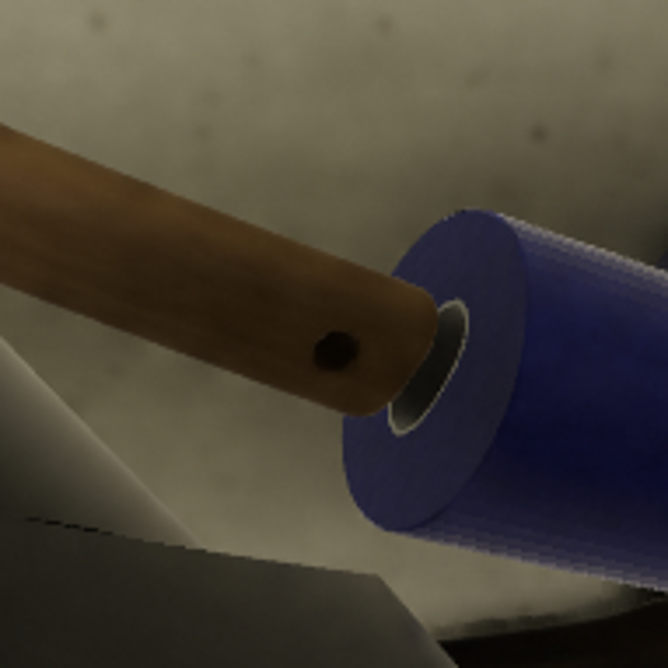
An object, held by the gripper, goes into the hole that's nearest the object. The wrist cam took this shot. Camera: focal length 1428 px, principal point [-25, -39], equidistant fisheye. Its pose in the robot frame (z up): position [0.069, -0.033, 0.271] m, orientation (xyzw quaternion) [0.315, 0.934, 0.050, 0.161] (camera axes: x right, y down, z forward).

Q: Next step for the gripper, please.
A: Swing the object's tail end 3° down in the image and 4° farther from the camera, pivoting on its leading end. Move the object 19 mm farther from the camera. Then slide it straight in.
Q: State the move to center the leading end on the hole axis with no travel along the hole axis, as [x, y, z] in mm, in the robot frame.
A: [9.9, -0.2, -15.8]
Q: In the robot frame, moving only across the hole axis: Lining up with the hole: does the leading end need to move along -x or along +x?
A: +x
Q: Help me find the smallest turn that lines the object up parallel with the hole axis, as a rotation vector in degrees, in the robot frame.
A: [2, 2, 4]
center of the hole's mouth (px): [427, 367]
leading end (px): [411, 362]
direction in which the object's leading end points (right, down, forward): [0.90, 0.40, 0.19]
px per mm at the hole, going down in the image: 6.5
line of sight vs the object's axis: 57°
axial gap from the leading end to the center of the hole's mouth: 13 mm
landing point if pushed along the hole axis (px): [487, 384]
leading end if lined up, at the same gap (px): [355, 346]
